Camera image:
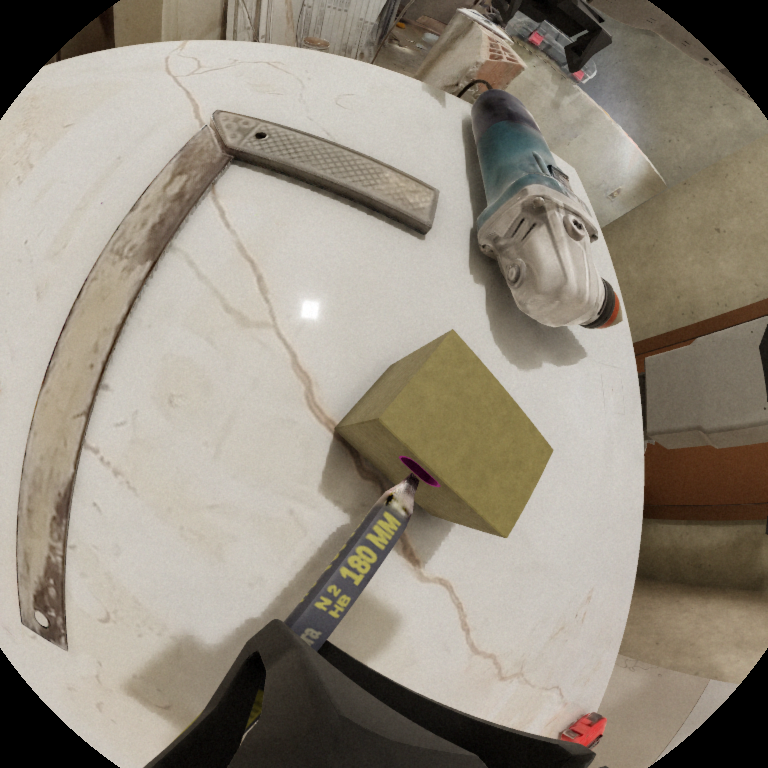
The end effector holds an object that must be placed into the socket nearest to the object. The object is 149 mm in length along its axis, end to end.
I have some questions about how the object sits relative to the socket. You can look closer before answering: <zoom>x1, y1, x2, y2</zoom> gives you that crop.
<zoom>340, 420, 490, 570</zoom>
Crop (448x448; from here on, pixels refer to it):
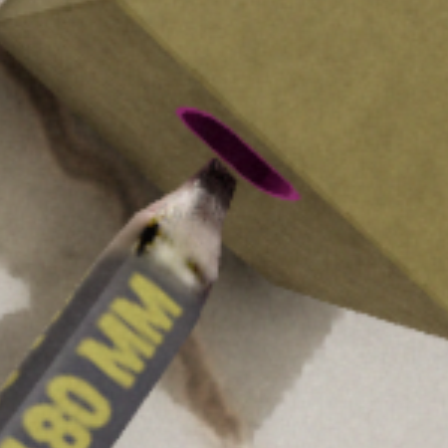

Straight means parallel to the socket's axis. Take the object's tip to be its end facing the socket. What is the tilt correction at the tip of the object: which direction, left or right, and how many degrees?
Right, 3°

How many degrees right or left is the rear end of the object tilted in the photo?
3° right.

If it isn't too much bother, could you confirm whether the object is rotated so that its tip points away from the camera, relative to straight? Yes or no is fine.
Yes

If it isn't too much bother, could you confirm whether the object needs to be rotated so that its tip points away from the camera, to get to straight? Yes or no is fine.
No

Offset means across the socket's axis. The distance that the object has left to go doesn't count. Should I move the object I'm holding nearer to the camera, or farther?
I should move it nearer.

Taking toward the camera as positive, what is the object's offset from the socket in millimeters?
-4.0 mm

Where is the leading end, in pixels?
(224, 170)

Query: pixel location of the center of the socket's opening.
(237, 154)

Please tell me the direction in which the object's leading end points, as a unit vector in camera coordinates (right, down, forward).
[0.53, -0.57, 0.63]

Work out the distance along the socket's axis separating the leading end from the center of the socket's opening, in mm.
1.5 mm

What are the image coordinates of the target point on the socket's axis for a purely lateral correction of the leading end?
(230, 164)

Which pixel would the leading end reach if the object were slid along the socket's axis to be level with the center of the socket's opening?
(231, 160)
